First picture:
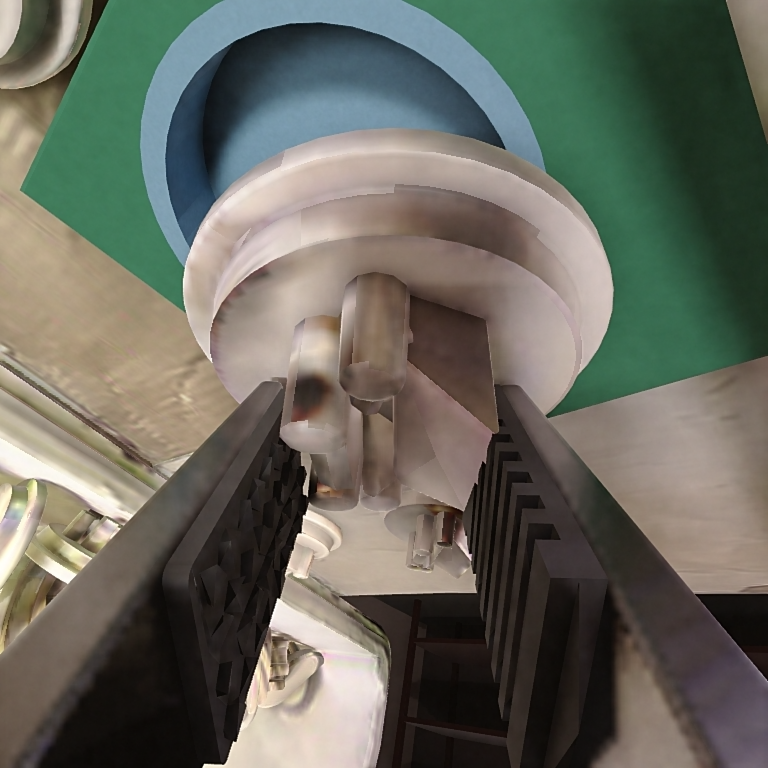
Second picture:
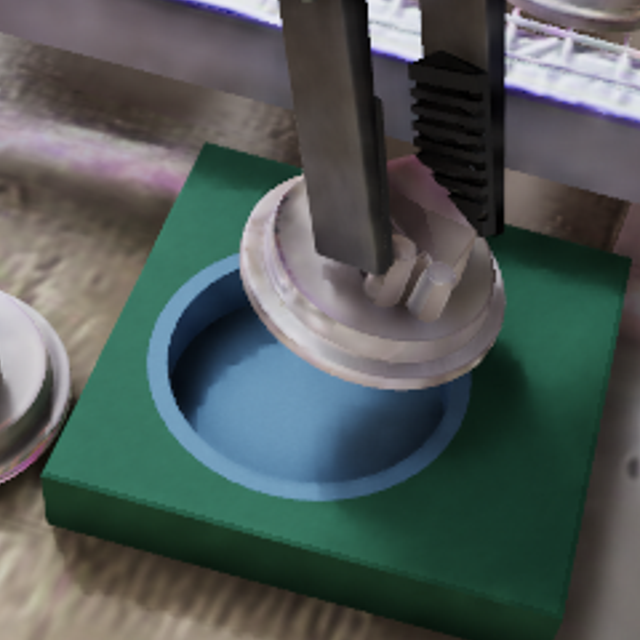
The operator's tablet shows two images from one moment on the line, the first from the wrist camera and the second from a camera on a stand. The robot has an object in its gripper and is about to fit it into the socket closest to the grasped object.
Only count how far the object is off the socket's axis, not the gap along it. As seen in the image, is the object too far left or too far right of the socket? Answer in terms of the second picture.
Too far right

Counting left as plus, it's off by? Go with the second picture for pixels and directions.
-12 mm

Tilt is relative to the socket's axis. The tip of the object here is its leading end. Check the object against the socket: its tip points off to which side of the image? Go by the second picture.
Left

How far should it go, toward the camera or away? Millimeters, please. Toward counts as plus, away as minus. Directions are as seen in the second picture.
+10 mm
